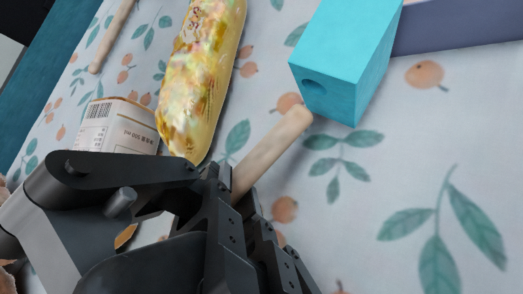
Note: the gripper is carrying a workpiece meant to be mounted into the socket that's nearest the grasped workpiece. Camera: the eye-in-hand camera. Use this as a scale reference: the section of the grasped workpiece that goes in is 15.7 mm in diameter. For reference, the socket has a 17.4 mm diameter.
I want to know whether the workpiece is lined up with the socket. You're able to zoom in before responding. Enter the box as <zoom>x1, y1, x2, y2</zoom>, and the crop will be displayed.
<zoom>220, 50, 350, 180</zoom>
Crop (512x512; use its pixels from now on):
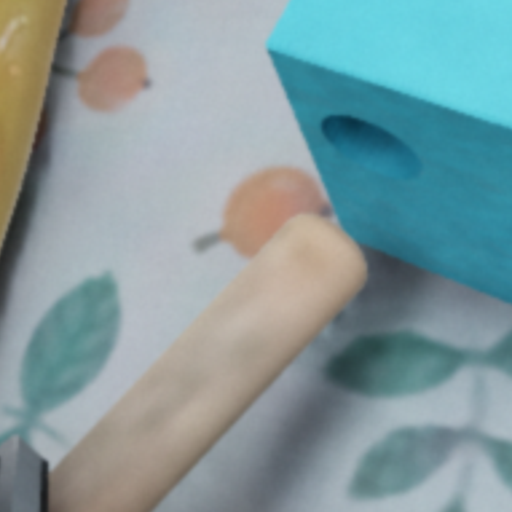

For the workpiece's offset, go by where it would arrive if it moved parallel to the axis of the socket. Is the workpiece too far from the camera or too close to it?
Too far from the camera, by 4.8 mm.

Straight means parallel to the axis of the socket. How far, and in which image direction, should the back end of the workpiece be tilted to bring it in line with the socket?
14° to the right

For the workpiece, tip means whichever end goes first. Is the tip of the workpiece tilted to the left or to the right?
The tip is tilted to the right.
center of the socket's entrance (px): (371, 148)
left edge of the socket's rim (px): (321, 122)

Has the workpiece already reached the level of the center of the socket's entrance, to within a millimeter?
no
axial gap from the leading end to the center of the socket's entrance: 12.7 mm
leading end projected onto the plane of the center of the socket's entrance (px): (381, 166)
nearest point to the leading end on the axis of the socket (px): (331, 219)
